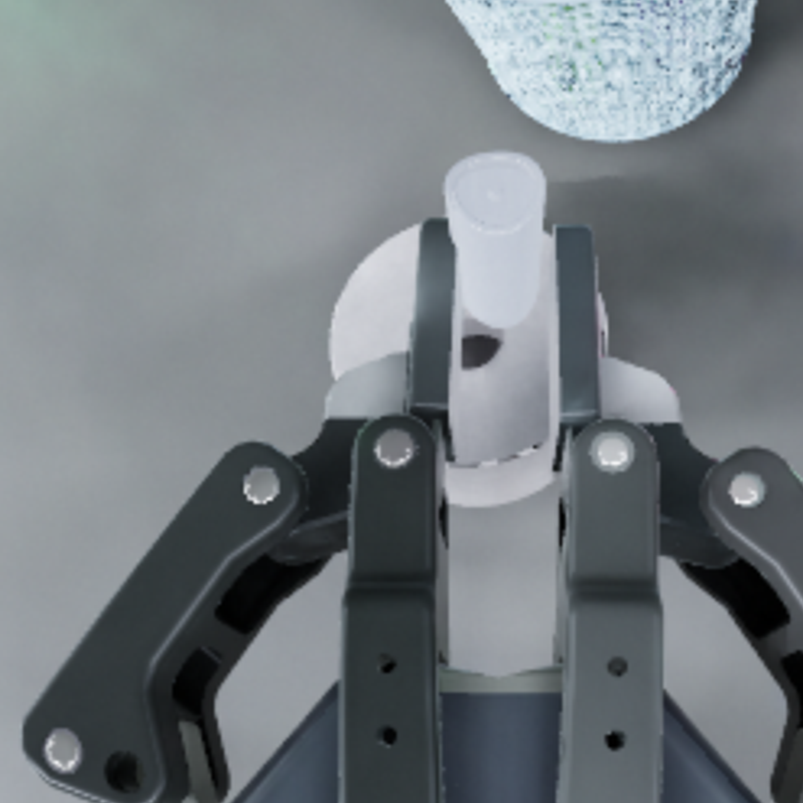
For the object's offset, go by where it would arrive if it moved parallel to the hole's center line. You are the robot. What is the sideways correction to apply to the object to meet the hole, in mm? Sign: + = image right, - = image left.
-7.6 mm

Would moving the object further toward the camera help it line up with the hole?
No

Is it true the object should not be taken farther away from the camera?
No
